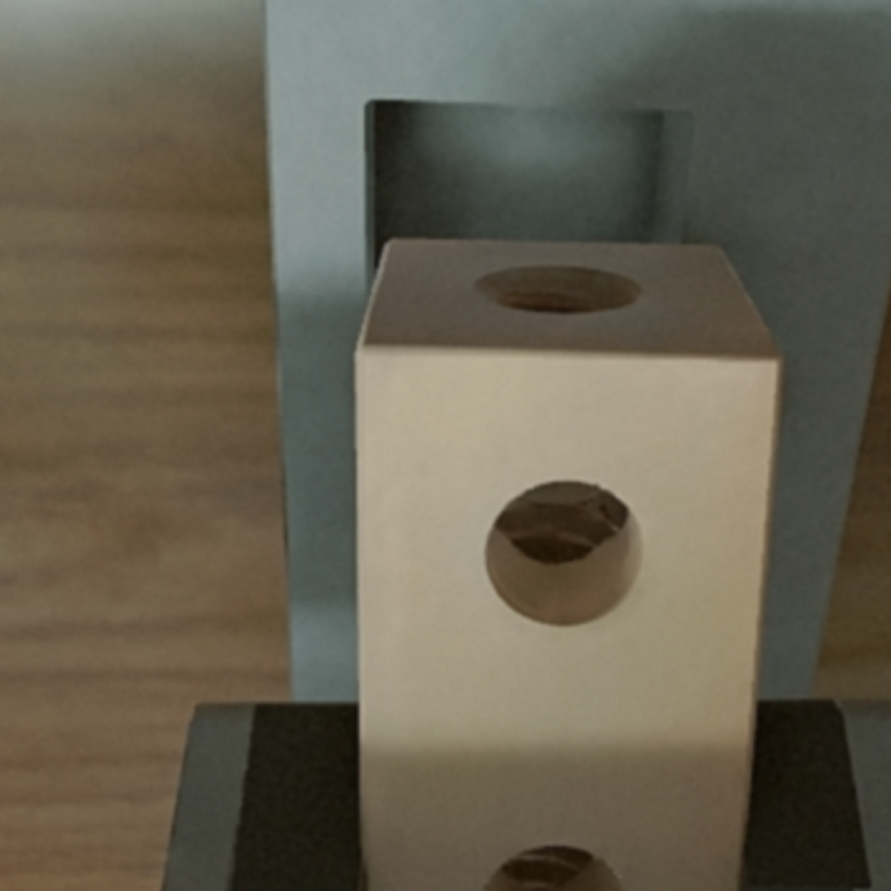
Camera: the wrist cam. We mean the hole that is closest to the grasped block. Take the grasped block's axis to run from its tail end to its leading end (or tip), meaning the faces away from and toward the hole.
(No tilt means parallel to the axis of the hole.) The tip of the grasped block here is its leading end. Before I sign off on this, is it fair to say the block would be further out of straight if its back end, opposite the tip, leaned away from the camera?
No

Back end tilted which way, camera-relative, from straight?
Toward the camera.

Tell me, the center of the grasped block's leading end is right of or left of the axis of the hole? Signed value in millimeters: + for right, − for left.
1.6

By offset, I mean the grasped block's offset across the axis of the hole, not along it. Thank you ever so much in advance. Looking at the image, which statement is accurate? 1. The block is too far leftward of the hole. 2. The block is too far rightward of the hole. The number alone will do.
2

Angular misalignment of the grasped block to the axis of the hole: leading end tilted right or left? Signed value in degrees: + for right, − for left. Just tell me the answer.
0.3

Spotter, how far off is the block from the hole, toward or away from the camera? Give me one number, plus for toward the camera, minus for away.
-7.3 mm

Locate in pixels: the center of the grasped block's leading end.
(545, 556)

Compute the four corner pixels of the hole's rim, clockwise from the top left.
(364, 98), (696, 110), (638, 620), (368, 621)

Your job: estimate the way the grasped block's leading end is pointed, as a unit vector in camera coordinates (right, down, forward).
[-0.07, -0.30, 0.95]

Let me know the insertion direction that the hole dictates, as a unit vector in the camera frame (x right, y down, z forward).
[-0.09, -0.50, 0.86]

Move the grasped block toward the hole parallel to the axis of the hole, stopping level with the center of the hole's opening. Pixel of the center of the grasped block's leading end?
(536, 446)

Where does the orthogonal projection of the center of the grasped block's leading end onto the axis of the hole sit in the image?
(524, 495)

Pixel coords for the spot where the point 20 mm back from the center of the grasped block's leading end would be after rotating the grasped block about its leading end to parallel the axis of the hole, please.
(558, 712)
